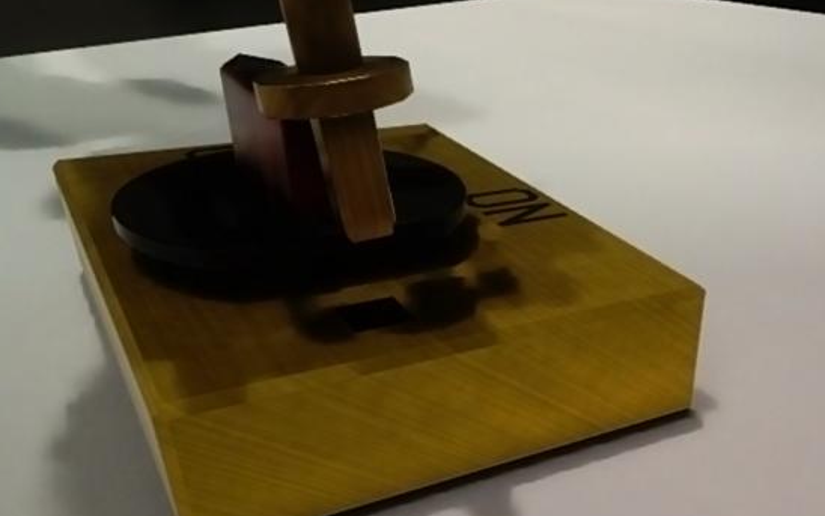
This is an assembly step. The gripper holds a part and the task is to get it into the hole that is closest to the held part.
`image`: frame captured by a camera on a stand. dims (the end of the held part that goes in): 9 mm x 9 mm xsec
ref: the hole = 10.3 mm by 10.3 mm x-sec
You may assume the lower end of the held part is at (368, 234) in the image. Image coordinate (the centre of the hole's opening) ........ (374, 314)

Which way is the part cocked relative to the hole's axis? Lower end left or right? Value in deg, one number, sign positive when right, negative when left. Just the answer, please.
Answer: 7

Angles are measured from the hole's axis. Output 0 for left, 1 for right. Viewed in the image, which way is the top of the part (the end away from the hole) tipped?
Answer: 0

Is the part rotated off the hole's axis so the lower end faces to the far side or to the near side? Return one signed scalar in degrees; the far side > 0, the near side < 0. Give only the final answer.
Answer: -3

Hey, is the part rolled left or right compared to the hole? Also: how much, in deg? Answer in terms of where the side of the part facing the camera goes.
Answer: Left, 6°

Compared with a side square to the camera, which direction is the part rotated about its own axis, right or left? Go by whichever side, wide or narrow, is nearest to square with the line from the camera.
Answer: Right

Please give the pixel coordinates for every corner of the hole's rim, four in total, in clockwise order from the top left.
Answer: (337, 308), (391, 298), (412, 319), (356, 331)

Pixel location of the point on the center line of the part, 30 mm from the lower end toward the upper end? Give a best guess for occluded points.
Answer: (326, 48)

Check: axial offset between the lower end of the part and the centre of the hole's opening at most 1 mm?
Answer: No

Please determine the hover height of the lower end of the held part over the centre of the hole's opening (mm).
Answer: 15.4 mm

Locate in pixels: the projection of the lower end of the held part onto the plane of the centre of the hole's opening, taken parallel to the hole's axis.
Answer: (376, 314)

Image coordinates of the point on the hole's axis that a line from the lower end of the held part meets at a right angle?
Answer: (366, 234)

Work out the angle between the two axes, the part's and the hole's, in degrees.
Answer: 7°
